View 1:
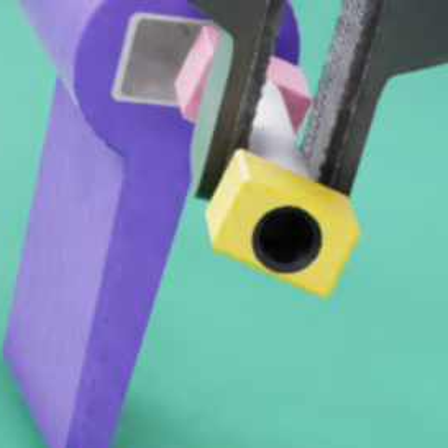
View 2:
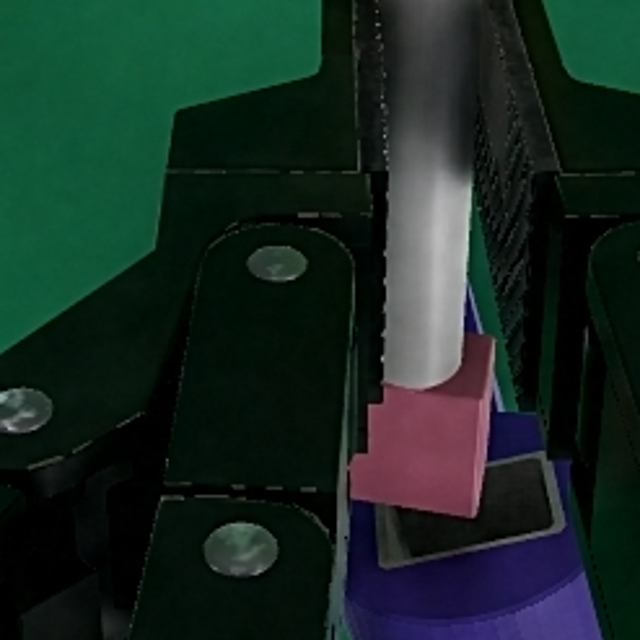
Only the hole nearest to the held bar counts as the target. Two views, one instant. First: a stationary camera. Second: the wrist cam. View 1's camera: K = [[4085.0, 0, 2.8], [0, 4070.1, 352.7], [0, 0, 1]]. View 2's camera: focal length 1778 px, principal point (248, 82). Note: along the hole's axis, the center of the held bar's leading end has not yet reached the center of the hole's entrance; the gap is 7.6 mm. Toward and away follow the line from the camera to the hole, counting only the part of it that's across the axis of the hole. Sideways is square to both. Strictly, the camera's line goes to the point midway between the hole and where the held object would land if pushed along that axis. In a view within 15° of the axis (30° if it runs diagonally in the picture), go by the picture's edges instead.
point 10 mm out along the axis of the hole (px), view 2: (445, 438)
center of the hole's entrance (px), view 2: (466, 508)

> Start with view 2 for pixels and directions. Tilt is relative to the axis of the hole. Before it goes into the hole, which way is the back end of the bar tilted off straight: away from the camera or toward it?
The back end is tilted 11° toward the camera.

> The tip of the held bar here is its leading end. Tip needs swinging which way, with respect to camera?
Toward the camera.
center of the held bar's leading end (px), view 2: (407, 475)
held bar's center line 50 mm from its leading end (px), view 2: (422, 100)
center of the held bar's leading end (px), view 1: (238, 77)

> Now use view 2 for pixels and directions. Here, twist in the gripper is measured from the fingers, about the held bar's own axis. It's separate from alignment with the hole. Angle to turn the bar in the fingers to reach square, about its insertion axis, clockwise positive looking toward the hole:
-12°

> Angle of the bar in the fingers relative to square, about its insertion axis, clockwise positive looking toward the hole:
+12°
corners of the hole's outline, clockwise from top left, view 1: (138, 17), (258, 31), (237, 107), (119, 95)
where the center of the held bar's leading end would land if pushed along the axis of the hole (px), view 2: (424, 528)

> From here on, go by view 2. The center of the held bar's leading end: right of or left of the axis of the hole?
left

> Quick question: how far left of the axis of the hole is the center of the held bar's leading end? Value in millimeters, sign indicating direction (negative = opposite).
5.1

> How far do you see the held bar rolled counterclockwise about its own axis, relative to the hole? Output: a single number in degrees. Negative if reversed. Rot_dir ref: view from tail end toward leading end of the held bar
-14

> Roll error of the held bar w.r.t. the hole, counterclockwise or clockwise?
clockwise
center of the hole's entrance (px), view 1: (188, 63)

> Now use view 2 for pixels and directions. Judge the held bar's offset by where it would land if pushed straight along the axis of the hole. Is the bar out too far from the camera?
No
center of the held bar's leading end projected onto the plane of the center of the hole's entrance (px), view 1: (223, 55)

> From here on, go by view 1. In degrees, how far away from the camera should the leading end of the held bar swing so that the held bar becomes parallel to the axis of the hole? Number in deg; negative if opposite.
-17

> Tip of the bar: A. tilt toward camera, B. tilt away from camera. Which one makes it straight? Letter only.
A
